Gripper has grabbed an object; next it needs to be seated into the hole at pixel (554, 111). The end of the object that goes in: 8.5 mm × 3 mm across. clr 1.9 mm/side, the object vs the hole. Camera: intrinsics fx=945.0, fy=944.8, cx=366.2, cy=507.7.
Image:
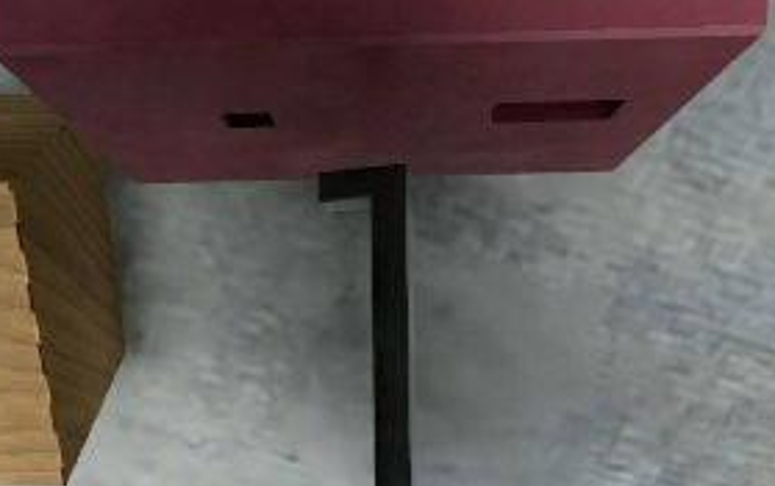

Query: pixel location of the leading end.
(364, 172)
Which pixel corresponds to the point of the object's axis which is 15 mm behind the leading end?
(367, 331)
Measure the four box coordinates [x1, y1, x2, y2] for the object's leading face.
[316, 161, 412, 182]
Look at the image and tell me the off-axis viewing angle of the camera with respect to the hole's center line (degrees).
75°
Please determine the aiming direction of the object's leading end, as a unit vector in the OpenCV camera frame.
[-0.02, -1.00, 0.00]
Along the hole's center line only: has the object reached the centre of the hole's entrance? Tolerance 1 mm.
no
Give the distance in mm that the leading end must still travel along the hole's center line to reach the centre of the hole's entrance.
6 mm
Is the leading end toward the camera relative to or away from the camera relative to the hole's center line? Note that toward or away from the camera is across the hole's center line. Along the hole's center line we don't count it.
toward
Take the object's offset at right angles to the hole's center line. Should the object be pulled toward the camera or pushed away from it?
pushed
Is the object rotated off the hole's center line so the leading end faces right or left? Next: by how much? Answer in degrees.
0°
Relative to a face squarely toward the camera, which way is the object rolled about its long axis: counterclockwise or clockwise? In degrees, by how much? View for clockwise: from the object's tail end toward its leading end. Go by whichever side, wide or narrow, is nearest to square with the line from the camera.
counterclockwise, 14°
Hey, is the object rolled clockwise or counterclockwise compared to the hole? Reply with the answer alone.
counterclockwise
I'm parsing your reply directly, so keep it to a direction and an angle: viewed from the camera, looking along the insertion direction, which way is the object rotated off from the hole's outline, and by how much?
counterclockwise 14°
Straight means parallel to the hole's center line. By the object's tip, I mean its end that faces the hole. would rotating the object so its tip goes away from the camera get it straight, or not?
no
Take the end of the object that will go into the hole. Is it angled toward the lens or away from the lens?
Away from the lens
